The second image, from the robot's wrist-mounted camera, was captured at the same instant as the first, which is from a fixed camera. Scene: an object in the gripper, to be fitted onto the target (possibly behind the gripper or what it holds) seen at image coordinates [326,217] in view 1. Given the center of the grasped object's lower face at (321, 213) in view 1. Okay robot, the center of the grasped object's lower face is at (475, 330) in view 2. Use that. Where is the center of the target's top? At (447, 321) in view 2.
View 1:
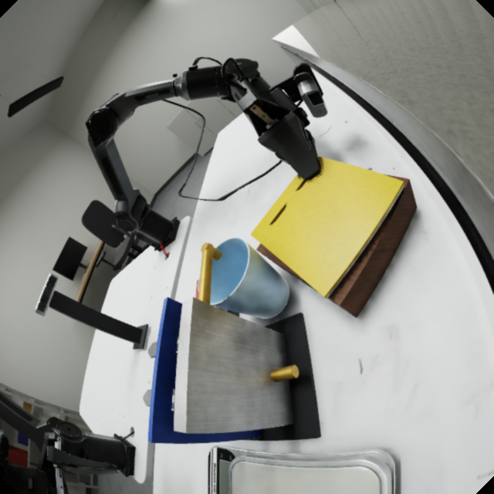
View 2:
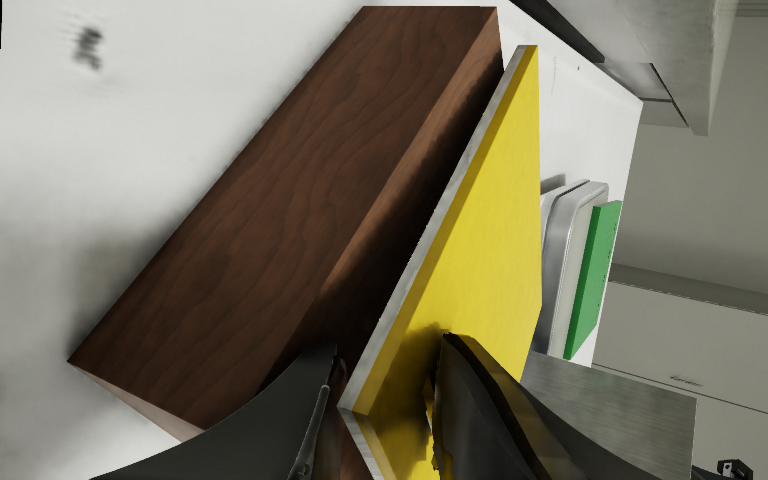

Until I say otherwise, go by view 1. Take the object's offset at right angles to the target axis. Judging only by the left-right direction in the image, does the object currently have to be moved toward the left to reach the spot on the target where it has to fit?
No
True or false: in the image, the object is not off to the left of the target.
False
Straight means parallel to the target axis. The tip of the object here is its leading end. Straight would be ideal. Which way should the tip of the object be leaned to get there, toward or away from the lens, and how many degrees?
Toward the lens, 4°
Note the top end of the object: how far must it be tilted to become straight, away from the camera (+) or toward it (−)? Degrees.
4°
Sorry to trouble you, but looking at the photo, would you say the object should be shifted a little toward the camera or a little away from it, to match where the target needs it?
away
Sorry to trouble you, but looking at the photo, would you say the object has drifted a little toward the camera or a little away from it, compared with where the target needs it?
toward
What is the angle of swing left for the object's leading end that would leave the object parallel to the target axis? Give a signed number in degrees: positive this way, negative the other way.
-1
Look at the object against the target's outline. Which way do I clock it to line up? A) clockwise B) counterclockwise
B
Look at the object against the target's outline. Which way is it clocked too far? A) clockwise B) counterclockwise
A
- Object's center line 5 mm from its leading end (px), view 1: (319, 210)
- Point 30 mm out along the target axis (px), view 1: (311, 199)
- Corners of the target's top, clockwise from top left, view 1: (313, 165), (409, 178), (340, 305), (255, 249)
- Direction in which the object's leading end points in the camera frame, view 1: [0.64, 0.43, 0.64]
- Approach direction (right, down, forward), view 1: [0.67, 0.47, 0.58]
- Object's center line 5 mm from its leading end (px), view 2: (491, 334)
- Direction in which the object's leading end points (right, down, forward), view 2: [-0.90, -0.15, 0.41]
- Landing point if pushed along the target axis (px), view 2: (448, 322)
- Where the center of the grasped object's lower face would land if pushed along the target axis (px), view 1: (325, 218)
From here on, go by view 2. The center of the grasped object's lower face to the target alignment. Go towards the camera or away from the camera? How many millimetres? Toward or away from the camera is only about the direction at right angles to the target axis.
1 mm towards
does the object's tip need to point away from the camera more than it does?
yes
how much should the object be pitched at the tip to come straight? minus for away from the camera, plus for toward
-3°
